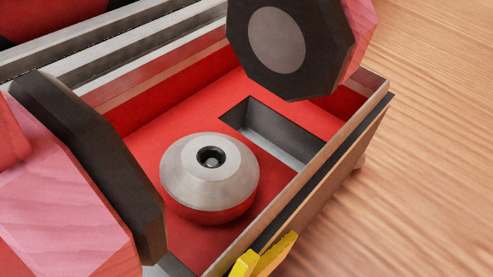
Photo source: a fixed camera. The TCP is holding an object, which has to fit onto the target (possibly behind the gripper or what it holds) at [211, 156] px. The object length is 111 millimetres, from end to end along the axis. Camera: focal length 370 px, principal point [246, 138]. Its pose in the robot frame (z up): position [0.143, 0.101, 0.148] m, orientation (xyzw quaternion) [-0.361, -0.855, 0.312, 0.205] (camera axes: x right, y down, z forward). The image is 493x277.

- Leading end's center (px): [202, 143]
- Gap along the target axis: 19.0 mm
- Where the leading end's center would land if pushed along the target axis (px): [200, 179]
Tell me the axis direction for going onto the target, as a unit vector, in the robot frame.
[0.00, 0.00, -1.00]
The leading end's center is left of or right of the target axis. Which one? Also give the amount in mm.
Left, 3.3 mm
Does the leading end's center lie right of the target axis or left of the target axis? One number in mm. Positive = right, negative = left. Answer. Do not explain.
-3.3
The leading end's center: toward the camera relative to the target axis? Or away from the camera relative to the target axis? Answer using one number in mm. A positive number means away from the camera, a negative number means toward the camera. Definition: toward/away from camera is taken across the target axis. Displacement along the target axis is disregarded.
-10.8
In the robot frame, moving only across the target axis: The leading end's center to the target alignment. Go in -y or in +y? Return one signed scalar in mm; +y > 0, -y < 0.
-4.8
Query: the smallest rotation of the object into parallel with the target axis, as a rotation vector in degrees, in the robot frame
[2, -4, 0]
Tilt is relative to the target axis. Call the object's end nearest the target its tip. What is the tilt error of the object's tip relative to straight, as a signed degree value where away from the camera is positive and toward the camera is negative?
+4°
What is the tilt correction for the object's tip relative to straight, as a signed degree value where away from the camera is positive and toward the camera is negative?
-4°
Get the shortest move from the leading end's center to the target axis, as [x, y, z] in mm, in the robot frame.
[-10.2, -4.8, 0.0]
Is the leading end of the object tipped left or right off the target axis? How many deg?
Right, 1 degree
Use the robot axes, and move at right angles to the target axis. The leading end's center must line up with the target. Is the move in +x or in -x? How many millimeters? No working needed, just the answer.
-x, 10.2 mm
